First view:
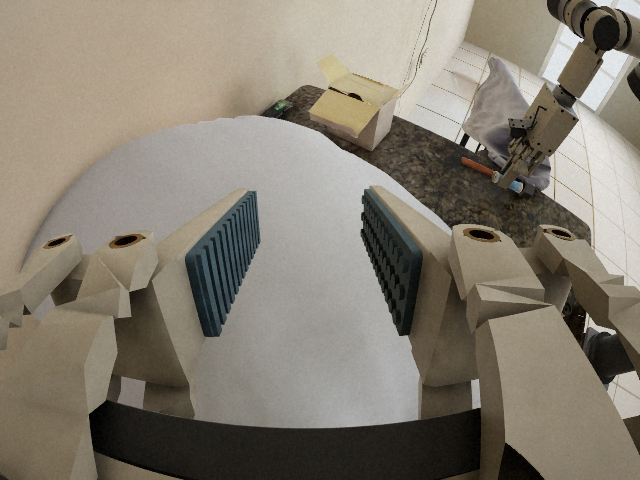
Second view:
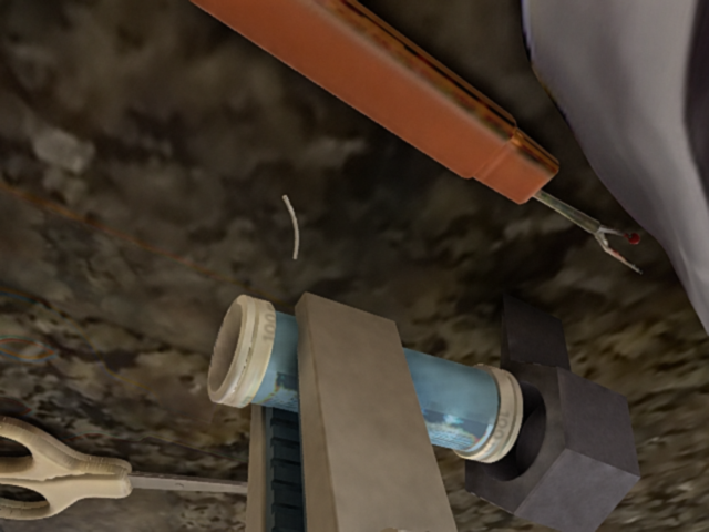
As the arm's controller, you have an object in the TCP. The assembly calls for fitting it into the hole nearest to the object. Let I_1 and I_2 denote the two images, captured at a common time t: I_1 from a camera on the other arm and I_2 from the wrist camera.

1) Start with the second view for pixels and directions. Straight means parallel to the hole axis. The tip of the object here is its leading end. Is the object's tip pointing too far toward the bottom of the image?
No
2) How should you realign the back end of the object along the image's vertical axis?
Tilt it up
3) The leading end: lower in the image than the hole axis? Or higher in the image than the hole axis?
Higher
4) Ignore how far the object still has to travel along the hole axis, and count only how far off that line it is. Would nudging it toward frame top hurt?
Yes
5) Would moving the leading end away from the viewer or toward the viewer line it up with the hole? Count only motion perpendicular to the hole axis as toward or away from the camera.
Toward
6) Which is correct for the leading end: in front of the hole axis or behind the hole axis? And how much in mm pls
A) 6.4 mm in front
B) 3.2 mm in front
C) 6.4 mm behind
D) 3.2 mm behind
D
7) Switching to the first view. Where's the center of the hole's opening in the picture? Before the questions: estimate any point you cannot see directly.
[522, 187]
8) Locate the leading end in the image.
[520, 188]
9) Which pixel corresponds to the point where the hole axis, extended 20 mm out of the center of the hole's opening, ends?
[513, 183]
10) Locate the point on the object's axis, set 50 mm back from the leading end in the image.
[498, 178]
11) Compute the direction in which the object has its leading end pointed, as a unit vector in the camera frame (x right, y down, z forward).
[0.95, 0.30, -0.08]
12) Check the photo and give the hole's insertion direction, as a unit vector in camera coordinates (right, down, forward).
[0.93, 0.32, -0.18]
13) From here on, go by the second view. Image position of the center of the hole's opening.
[509, 430]
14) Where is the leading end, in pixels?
[493, 416]
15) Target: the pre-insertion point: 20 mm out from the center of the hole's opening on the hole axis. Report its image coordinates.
[433, 400]
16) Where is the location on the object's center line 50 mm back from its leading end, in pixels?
[279, 361]
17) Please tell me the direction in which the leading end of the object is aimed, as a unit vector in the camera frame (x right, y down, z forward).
[0.89, 0.29, 0.36]
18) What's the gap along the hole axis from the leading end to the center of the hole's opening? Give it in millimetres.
2.7 mm
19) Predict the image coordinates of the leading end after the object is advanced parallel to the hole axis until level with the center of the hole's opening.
[503, 419]
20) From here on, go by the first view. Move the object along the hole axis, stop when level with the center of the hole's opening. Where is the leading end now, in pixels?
[521, 188]
